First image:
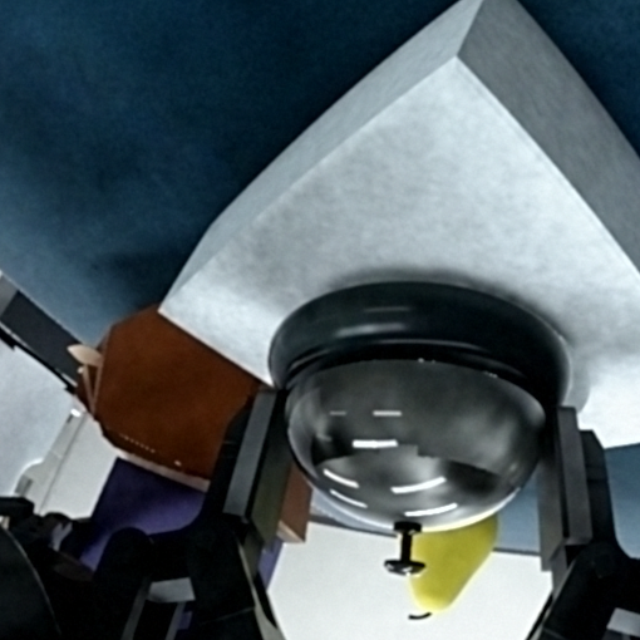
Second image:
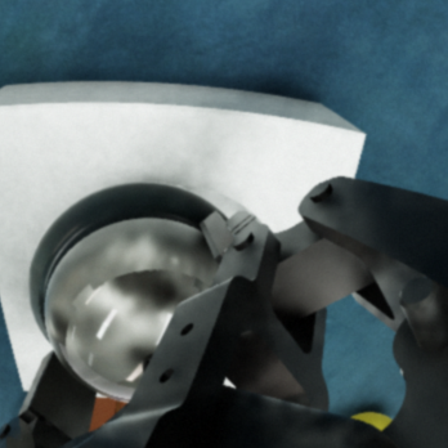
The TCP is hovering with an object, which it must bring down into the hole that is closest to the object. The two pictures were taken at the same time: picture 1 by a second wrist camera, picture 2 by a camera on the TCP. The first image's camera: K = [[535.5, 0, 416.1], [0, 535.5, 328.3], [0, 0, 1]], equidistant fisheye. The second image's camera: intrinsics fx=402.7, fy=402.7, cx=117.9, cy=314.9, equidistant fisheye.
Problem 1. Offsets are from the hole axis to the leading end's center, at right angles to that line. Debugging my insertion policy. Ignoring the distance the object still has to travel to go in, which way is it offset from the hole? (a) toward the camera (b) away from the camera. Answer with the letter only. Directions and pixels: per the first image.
a
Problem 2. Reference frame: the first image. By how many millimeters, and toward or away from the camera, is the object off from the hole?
10 mm toward the camera.
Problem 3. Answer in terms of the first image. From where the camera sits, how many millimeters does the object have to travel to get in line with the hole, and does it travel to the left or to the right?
8 mm, to the right
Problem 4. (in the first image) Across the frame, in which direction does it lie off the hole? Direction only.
left
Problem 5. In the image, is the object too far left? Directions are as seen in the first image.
Yes
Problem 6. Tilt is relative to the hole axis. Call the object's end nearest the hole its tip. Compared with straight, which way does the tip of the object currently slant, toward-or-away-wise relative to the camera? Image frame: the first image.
Away from the camera
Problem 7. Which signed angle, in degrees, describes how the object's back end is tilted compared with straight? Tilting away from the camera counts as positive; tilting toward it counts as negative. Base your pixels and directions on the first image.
-2°
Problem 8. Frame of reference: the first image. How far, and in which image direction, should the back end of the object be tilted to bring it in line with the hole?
10° to the left
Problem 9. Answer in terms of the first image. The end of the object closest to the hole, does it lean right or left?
It leans left.
